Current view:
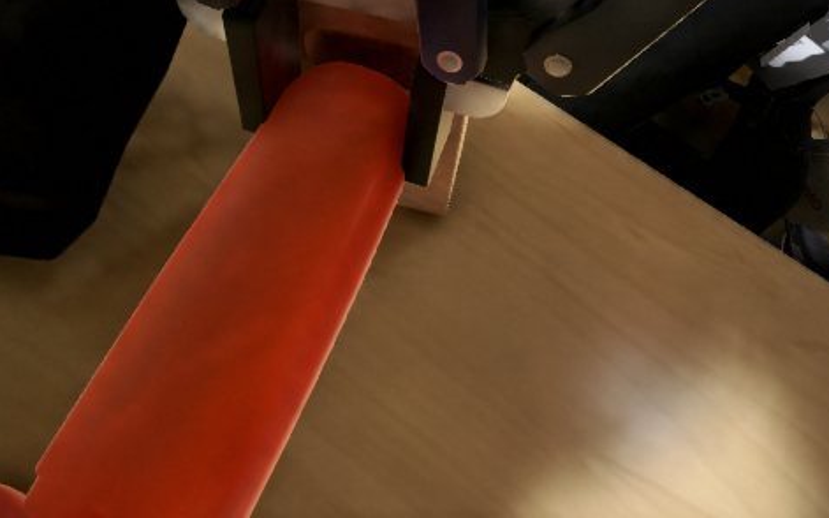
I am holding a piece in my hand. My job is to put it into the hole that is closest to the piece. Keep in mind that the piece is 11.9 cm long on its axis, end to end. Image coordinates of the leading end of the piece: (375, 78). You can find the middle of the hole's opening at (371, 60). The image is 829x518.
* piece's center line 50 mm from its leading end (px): (281, 247)
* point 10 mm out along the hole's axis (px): (360, 92)
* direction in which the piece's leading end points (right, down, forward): [0.42, -0.85, 0.30]
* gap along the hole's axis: 2 mm
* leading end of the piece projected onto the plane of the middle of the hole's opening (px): (377, 70)
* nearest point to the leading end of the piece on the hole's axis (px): (369, 68)

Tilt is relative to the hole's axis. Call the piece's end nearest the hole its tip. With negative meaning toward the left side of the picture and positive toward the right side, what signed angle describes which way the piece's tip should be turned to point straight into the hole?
-10°

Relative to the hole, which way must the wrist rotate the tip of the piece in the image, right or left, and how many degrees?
Left, 10 degrees

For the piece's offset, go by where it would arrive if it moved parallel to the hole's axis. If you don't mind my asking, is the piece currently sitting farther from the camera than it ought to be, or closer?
farther

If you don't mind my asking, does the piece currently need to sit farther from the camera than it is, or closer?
closer

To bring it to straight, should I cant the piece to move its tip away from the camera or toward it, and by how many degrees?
Tip away from the camera, 6°
